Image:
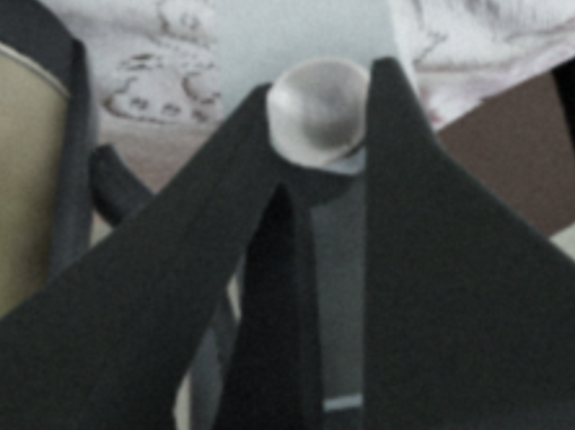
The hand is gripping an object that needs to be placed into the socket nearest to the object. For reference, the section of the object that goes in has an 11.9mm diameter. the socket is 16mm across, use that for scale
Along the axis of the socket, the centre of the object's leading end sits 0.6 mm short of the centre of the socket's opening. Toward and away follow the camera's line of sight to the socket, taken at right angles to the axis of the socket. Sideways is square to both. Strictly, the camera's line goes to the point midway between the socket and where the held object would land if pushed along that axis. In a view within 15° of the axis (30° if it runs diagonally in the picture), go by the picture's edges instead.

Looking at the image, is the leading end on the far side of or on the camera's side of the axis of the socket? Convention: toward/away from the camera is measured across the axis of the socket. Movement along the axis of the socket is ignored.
camera's side
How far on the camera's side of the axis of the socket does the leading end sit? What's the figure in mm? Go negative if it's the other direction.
+4
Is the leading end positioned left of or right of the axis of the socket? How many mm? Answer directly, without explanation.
right, 6 mm
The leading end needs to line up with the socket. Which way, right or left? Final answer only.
left
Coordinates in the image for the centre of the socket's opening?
(309,158)
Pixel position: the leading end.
(352,156)
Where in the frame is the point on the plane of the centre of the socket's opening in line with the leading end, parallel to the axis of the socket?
(353,158)
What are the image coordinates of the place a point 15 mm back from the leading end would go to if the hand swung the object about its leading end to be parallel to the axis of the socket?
(329,115)
